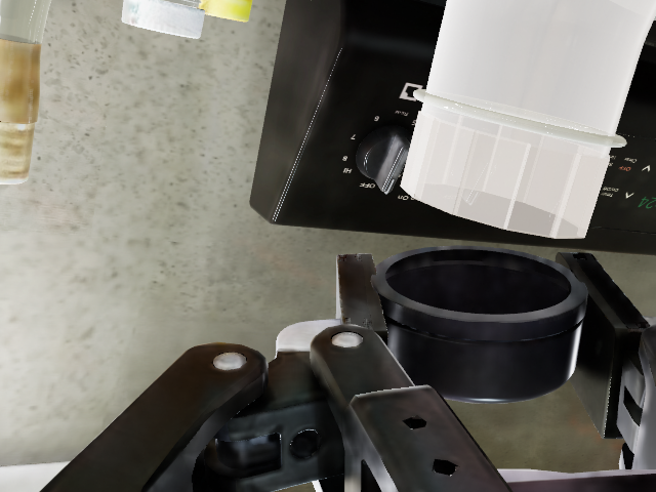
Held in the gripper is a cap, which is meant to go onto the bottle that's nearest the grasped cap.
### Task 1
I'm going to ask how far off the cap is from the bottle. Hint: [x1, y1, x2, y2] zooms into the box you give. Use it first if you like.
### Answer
[266, 50, 656, 440]
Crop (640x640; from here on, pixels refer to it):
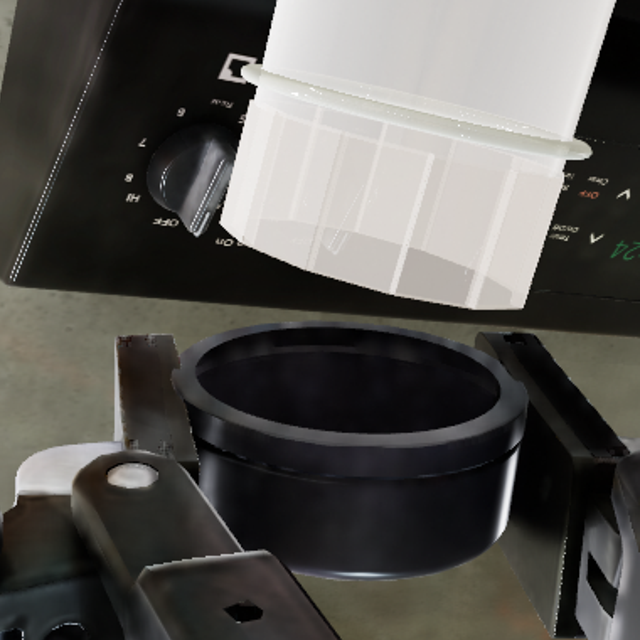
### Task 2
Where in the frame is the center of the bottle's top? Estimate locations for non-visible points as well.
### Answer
(371,259)
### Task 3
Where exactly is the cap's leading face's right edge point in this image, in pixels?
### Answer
(529,390)
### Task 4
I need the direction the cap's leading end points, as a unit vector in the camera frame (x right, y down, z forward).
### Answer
[0.00, -0.95, -0.32]
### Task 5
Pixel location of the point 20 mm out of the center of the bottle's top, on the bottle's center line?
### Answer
(326,419)
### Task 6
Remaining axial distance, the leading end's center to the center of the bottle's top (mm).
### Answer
14 mm
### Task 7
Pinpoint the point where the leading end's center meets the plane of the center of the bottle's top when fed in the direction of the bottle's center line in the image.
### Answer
(378,259)
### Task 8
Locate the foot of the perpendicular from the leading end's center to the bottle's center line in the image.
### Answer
(339,373)
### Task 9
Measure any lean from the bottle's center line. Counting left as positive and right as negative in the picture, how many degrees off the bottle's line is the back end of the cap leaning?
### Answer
-11.4°
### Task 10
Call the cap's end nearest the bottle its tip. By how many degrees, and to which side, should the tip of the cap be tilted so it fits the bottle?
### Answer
11.4° to the right
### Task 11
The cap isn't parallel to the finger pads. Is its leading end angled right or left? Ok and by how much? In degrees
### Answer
0.3 degrees left
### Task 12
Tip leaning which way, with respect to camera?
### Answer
Toward the camera.
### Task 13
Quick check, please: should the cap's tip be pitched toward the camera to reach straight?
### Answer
No
